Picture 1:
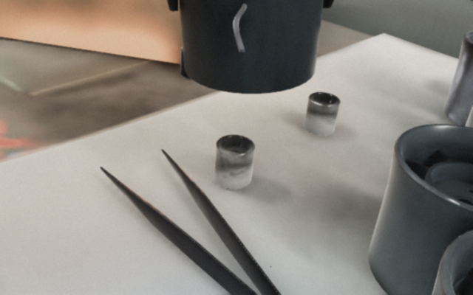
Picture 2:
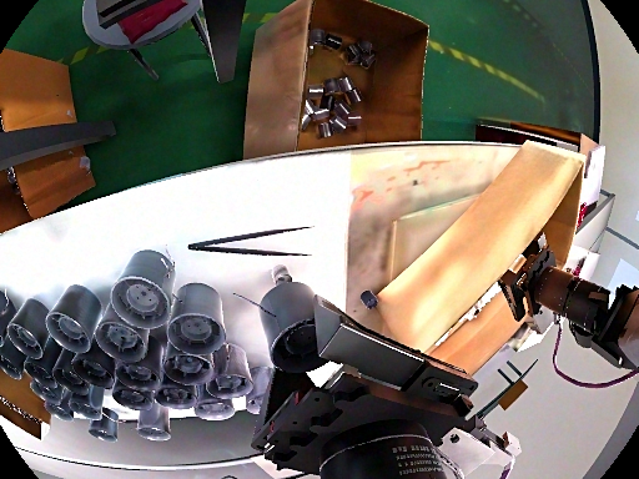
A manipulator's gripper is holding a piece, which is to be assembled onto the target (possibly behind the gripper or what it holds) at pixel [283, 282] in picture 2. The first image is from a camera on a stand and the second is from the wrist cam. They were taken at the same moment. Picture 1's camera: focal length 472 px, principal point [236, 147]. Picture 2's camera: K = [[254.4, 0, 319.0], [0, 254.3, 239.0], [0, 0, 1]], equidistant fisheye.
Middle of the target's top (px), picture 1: [235, 143]
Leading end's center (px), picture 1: [249, 66]
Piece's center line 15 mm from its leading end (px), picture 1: [250, 29]
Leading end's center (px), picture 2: [288, 307]
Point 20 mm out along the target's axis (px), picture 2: [288, 294]
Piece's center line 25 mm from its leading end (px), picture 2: [298, 326]
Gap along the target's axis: 3.99 cm
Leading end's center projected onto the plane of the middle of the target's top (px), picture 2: [278, 281]
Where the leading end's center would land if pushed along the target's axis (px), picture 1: [240, 150]
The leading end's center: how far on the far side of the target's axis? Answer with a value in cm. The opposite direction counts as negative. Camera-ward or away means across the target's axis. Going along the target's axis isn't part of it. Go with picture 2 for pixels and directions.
-0.28
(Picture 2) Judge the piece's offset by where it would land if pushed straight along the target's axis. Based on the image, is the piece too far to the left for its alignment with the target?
Yes
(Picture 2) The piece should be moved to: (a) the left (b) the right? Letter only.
b
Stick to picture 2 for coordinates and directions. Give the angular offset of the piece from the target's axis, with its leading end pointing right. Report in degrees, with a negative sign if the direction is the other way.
-4
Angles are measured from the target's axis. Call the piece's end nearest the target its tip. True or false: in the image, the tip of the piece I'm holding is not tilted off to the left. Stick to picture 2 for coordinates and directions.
False
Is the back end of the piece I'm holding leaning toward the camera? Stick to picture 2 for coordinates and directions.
Yes.
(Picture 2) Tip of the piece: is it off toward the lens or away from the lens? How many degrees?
Away from the lens, 3°
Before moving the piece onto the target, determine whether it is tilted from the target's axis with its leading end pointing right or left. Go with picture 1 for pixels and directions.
Right
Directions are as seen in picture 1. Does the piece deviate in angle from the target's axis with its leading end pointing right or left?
Right
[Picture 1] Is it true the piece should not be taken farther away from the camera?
No
